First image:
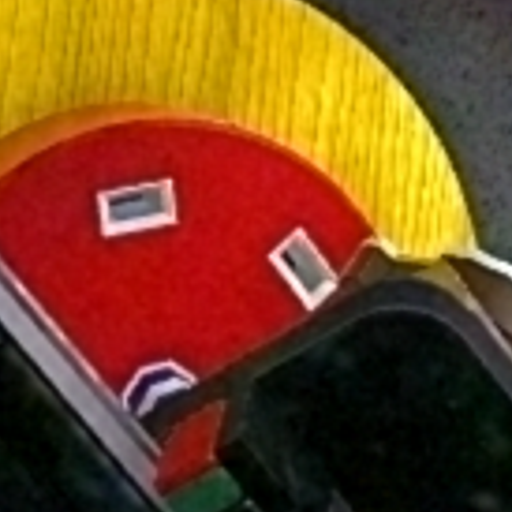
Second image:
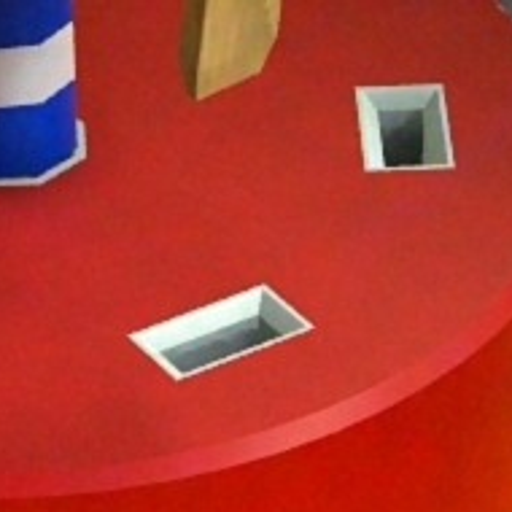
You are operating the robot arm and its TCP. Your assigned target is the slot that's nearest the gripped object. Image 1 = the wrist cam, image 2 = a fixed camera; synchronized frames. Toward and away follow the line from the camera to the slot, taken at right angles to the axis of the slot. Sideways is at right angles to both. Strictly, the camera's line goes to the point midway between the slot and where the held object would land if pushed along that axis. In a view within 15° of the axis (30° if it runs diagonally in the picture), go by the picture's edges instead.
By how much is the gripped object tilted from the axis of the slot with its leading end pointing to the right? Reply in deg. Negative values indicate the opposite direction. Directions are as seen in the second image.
-6
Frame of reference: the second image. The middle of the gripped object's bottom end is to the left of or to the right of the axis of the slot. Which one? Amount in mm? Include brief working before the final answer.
Leading end at (222, 84), slot at (221, 331)
Gap along the axis ≈ 24.8 mm
Pushed straight in, it lands at (227, 328)
Its miss has a component of 6.4 px to the right
Scale that way ≈ 11.62 px/mm
Offset = 6.4 / 11.62 = 0.6 mm
Final answer: right, 0.6 mm
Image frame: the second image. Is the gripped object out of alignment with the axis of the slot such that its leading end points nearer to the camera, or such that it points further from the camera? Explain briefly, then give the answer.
If it were straight, the gripped object would be seen about 58° from end-on
It's seen about 55° from end-on
Its rear end leans 58 - 55 = 3° nearer to the camera, so its leading end points further from the camera
Final answer: further
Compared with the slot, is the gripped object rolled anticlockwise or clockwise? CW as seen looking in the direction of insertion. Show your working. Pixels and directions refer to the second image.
Across its leading end, its midline runs from (214, 78) to (231, 90)
Matched to the slot, that would run from (216, 78) to (229, 91)
So it's rolled about 10° anticlockwise
Final answer: anticlockwise
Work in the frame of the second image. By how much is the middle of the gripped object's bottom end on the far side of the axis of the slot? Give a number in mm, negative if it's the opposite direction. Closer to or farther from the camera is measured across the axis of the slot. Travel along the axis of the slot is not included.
0.4
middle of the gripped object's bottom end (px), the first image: (350, 294)
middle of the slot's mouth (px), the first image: (305, 269)
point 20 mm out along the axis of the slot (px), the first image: (343, 291)
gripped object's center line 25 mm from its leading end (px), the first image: (413, 307)
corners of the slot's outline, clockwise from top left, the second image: (144, 337), (260, 293), (297, 325), (180, 370)
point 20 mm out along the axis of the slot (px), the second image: (217, 136)
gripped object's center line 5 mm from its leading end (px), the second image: (228, 35)
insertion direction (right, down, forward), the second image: [0.04, 0.80, 0.60]
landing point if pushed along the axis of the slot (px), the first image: (302, 267)
